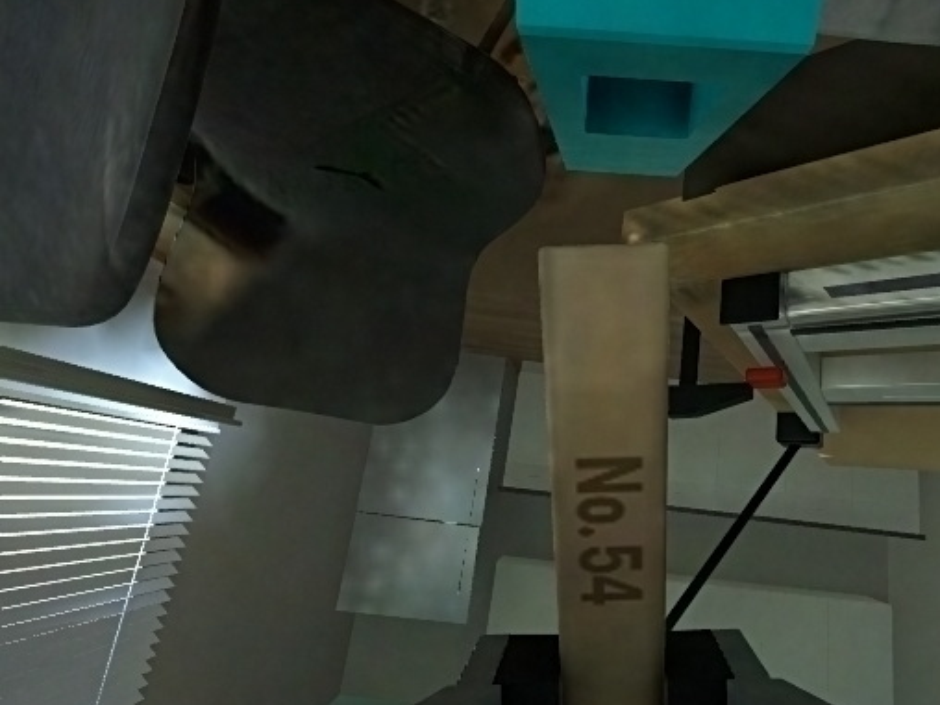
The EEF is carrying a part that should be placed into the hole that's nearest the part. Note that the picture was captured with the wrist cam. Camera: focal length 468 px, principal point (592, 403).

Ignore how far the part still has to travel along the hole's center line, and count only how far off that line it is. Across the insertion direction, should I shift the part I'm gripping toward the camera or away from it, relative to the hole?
I should shift it away from the camera.
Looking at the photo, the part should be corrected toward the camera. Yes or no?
No
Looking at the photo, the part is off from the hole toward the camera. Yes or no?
Yes
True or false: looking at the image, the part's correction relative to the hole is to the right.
True
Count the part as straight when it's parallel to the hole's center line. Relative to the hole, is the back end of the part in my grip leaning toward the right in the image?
Yes
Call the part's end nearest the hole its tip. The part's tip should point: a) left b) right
b
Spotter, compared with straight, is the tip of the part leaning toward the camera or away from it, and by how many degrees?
Away from the camera, 3°
